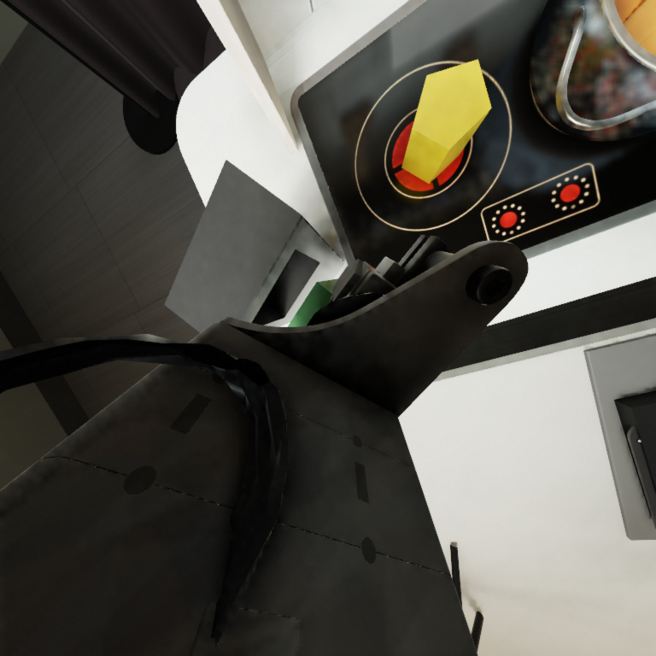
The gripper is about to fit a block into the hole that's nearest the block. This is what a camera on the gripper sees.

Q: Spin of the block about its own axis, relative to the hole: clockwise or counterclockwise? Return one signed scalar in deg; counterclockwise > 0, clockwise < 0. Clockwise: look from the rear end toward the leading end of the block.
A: 7
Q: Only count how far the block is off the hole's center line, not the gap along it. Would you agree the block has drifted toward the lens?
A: No
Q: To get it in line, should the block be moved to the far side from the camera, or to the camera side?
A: To the camera side, 4 mm.
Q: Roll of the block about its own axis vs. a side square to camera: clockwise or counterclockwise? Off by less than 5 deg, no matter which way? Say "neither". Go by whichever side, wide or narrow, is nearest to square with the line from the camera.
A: Counterclockwise
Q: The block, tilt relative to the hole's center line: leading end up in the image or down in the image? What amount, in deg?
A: 2 deg up
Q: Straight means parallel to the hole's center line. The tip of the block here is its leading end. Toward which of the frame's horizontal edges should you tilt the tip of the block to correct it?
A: Toward the bottom edge
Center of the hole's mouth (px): (288, 292)
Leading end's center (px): (309, 309)
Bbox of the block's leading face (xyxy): [274, 278, 338, 346]
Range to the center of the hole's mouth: 10.2 cm
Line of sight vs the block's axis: 79 deg
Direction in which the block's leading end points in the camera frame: [-0.78, -0.63, 0.06]
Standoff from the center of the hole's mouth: 13 mm
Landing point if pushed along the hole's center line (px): (289, 294)
